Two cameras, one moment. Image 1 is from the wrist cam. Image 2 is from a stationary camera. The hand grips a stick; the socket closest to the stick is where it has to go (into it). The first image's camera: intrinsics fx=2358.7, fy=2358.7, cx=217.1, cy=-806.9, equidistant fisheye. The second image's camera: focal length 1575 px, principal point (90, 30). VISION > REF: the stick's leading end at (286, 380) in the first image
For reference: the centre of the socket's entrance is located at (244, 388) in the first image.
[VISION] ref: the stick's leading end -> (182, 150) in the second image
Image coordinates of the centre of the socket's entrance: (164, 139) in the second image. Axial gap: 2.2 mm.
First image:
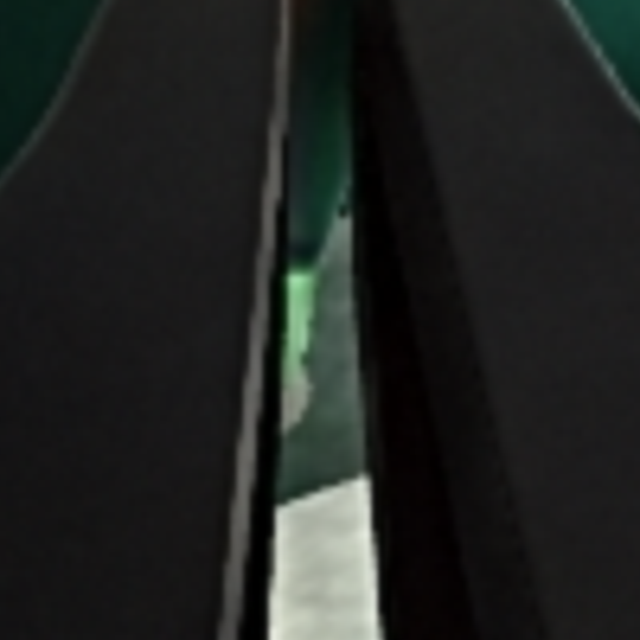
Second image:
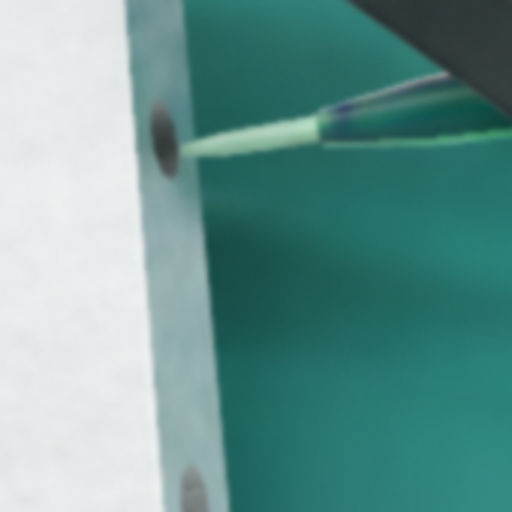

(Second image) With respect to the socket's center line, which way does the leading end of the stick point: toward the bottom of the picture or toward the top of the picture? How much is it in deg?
Up, 1°

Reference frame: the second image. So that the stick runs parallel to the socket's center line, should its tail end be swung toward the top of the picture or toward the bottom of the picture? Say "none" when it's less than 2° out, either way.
none

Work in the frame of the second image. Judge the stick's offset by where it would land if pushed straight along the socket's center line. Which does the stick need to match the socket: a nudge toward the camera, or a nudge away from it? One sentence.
It needs a nudge away from the camera.

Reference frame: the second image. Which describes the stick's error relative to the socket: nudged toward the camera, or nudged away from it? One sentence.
It's nudged toward the camera.

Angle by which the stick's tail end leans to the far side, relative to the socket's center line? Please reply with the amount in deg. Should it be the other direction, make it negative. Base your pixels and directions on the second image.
1

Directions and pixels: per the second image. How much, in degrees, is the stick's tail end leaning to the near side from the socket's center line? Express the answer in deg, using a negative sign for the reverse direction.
-1
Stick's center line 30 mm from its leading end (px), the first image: (313, 51)
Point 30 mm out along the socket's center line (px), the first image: (263, 81)
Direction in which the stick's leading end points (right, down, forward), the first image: [-0.02, 0.89, 0.46]
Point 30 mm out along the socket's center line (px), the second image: (485, 79)
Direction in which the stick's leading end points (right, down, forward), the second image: [-0.93, 0.18, 0.31]
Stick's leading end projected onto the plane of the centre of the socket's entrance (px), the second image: (160, 154)
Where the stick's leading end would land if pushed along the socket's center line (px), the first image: (285, 398)

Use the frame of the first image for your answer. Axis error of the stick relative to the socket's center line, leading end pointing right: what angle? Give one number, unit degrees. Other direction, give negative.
0
